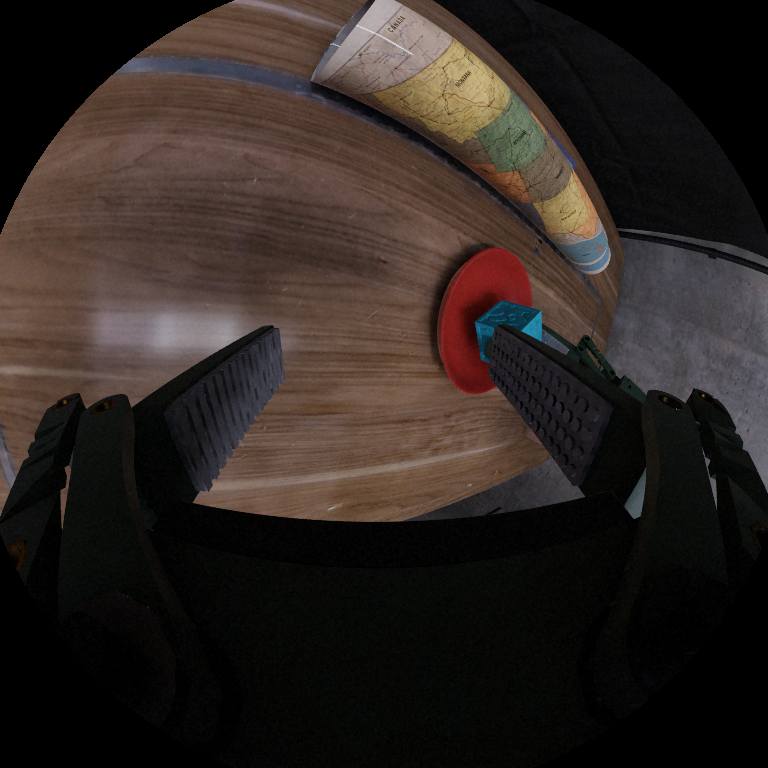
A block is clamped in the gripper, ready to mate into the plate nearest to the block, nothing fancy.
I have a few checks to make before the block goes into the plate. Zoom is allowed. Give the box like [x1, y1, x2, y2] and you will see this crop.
[360, 210, 650, 500]
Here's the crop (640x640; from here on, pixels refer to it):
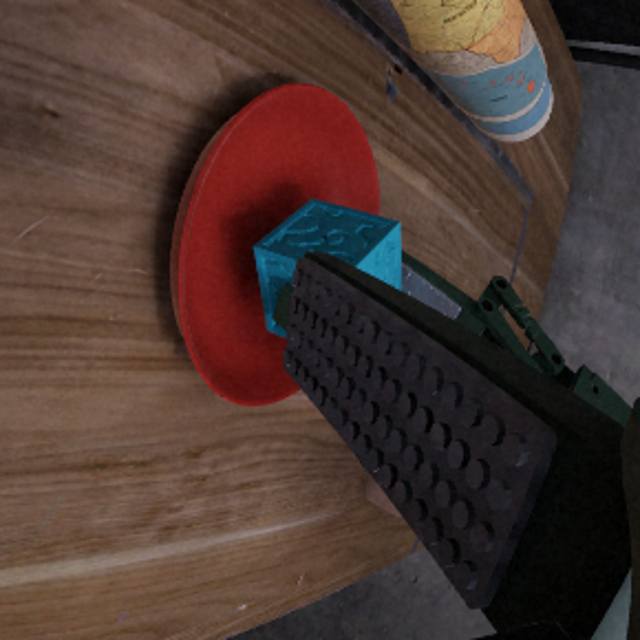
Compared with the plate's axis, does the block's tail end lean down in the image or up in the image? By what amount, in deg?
1° down
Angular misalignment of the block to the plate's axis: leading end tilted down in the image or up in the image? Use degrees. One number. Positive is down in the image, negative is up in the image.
-1
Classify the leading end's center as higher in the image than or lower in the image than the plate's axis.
lower
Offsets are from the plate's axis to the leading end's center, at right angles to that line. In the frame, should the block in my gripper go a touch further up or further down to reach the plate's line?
up
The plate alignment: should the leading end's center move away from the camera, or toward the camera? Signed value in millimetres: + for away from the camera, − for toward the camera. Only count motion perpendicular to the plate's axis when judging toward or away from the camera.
11.7
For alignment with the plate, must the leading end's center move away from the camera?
yes
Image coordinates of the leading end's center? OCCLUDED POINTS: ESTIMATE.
[290, 264]
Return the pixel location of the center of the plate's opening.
[299, 251]
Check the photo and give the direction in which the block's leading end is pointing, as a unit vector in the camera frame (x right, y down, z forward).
[-0.57, -0.37, 0.73]
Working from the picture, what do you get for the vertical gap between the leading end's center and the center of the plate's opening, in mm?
4.3
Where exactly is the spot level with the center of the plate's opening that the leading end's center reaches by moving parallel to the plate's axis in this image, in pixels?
[283, 262]
